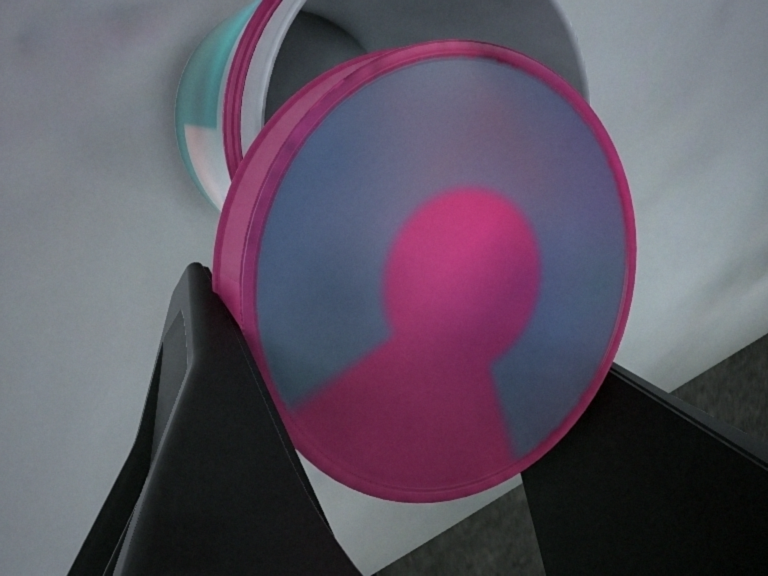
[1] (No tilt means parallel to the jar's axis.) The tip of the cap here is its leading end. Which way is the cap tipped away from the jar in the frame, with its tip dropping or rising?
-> dropping
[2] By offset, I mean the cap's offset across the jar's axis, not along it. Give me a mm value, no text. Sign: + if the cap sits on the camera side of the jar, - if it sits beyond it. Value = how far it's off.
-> 1.9
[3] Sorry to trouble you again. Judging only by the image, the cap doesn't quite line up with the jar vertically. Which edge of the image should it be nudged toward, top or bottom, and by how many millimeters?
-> Top, 23.5 mm
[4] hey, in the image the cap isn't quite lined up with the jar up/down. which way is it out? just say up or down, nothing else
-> down
